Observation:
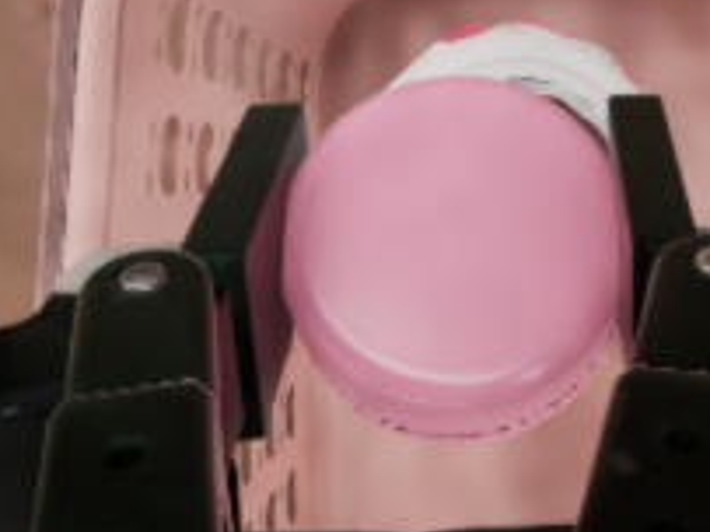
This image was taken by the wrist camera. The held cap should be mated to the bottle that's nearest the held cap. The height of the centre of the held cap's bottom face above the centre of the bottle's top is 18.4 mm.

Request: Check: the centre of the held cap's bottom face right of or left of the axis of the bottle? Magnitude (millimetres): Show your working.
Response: Leading end at (460, 273), bottle at (516, 201)
Gap along the axis ≈ 18.4 mm
Pushed straight on, it lands at (465, 259)
Its miss has a component of 50.5 px left
Scale that way ≈ 7.34 px/mm
Offset = 50.5 / 7.34 = 6.9 mm
=> 6.9 mm left

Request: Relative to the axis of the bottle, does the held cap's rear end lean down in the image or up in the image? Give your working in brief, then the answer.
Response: Leading end at (460, 273)
10 mm back along its center line: (455, 245)
If it were straight, that would be at (456, 282)
The difference has a component of 37.1 px up in the image
At about 8.9 px/mm, that's 37.1 / 8.9 = 4.2 mm
Its rear end leans asin(4.2 / 10) = 25° that way, so its leading end points down in the image
=> Up

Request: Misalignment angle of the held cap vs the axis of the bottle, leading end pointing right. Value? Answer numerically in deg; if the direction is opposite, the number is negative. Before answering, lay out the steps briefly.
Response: Leading end at (460, 273)
10 mm back along its center line: (455, 245)
If it were straight, that would be at (456, 282)
The difference has a component of 2.4 px left
At about 8.69 px/mm, that's 2.4 / 8.69 = 0.3 mm
Its rear end leans asin(0.3 / 10) = 2° that way, so its leading end points right
=> +2

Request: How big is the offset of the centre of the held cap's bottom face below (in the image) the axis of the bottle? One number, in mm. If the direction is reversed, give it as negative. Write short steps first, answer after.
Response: Leading end at (460, 273), bottle at (516, 201)
Gap along the axis ≈ 18.4 mm
Pushed straight on, it lands at (465, 259)
Its miss has a component of 57.6 px down in the image
Scale that way ≈ 7.48 px/mm
Offset = 57.6 / 7.48 = 7.7 mm
=> +7.7
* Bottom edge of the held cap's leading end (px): (454, 445)
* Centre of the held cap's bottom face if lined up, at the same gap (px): (516, 209)
